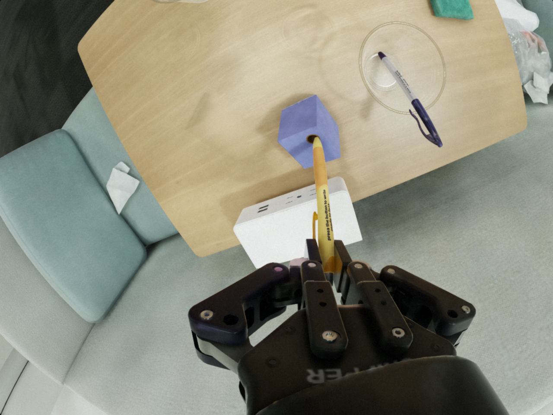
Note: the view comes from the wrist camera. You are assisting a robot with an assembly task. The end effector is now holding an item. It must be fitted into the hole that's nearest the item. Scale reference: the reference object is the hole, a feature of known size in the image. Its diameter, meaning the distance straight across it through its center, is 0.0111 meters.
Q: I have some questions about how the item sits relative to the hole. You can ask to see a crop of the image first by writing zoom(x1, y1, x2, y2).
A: zoom(260, 80, 360, 180)
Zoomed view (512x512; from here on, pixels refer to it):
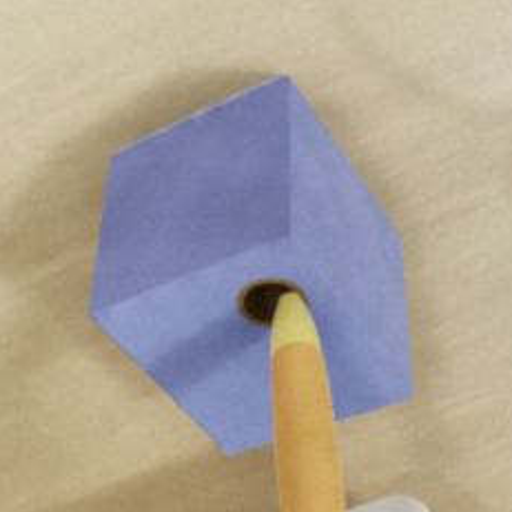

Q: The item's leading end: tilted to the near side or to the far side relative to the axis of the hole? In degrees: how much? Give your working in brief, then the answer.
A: Leading end at (289, 298)
30 mm back along its center line: (303, 416)
If it were straight, that would be at (289, 423)
The difference has a component of 6.6 px to the near side
At about 3.58 px/mm, that's 6.6 / 3.58 = 1.8 mm
Its back end leans asin(1.8 / 30) = 3° that way, so its leading end points to the far side
=> 3 deg to the far side

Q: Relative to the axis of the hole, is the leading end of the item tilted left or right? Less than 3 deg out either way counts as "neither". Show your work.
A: Leading end at (289, 298)
30 mm back along its center line: (303, 416)
If it were straight, that would be at (289, 423)
The difference has a component of 13.8 px right
At about 5.79 px/mm, that's 13.8 / 5.79 = 2.4 mm
Its back end leans asin(2.4 / 30) = 5° that way, so its leading end points left
=> left

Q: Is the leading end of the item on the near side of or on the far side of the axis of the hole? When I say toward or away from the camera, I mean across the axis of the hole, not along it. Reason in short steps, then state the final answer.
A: Leading end at (289, 298), hole at (272, 303)
Gap along the axis ≈ 1.5 mm
Pushed straight in, it lands at (289, 293)
Its miss has a component of 10.5 px to the near side
Scale that way ≈ 3.63 px/mm
Offset = 10.5 / 3.63 = 2.9 mm
=> near side

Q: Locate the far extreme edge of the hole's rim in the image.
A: (272, 322)

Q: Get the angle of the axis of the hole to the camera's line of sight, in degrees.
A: 46

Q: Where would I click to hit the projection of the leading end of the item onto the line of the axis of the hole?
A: (272, 308)

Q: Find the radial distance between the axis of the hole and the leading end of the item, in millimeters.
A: 4.4
